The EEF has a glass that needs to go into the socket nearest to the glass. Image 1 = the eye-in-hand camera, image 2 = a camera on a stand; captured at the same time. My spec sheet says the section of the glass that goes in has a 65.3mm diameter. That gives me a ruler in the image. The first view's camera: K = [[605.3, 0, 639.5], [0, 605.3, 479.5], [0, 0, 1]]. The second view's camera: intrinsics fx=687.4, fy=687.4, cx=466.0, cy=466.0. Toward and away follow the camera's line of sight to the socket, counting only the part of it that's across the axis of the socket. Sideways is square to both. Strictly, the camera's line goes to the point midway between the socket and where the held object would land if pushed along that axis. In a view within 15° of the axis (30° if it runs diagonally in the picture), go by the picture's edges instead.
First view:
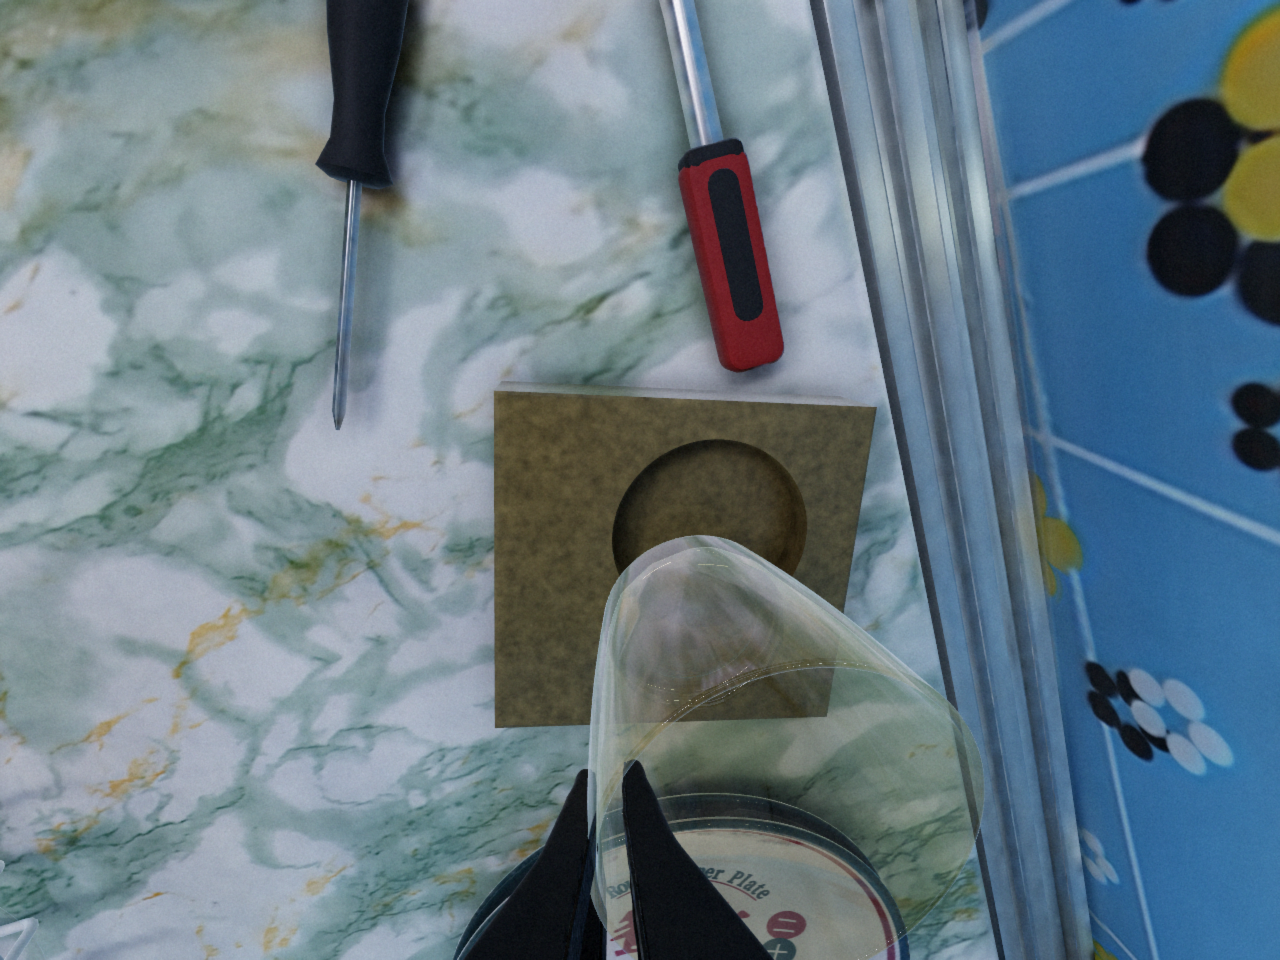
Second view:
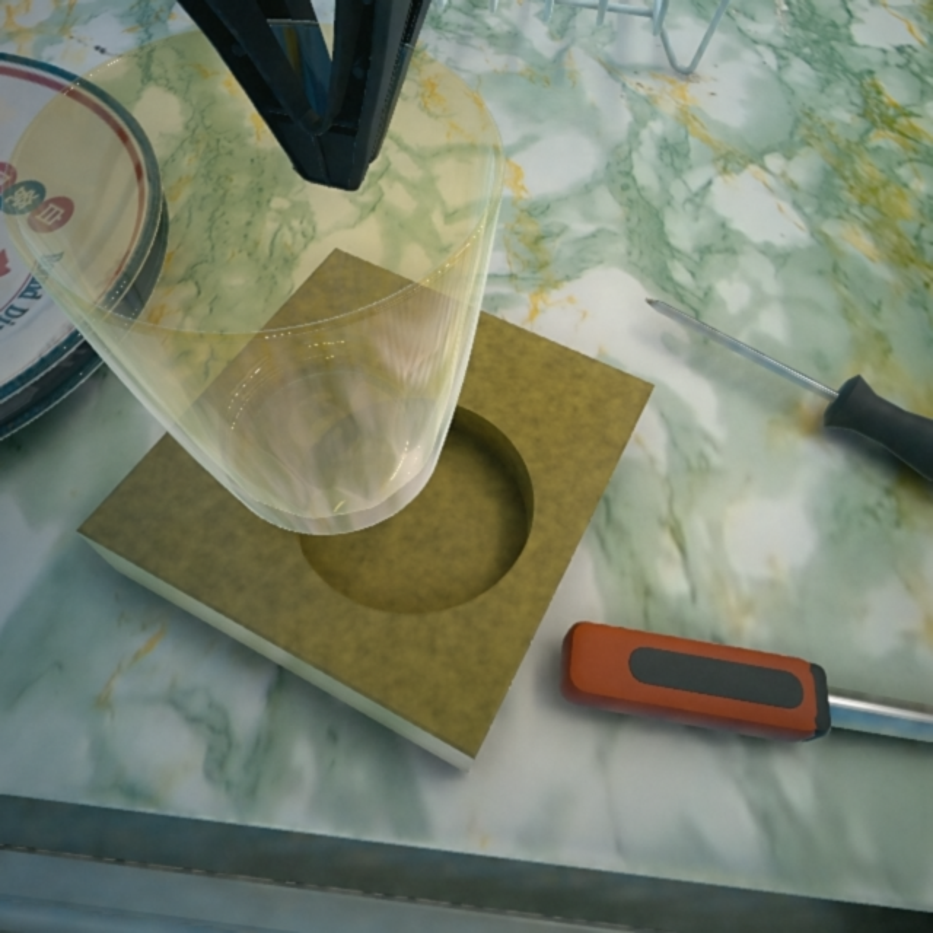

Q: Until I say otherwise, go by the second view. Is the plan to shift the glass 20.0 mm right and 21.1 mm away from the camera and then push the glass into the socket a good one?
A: No. That move goes the wrong way. Move the glass 20.0 mm right and 21.1 mm towards the camera. Then slide it straight in.
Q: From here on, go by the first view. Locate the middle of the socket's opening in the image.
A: (711, 537)
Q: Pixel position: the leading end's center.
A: (691, 616)
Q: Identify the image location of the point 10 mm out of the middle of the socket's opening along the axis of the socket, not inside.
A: (719, 548)
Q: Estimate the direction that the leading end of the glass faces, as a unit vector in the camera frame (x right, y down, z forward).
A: [-0.14, -0.28, 0.95]
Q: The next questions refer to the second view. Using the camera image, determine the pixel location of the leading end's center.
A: (333, 439)
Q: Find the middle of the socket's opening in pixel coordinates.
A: (413, 496)
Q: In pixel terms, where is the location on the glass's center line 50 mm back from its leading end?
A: (304, 318)
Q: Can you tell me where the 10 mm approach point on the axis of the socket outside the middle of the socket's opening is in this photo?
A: (413, 478)
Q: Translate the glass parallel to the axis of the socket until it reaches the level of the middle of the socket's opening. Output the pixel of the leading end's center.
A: (334, 441)
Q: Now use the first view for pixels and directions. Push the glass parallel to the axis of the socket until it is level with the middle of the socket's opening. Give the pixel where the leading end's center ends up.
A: (691, 615)
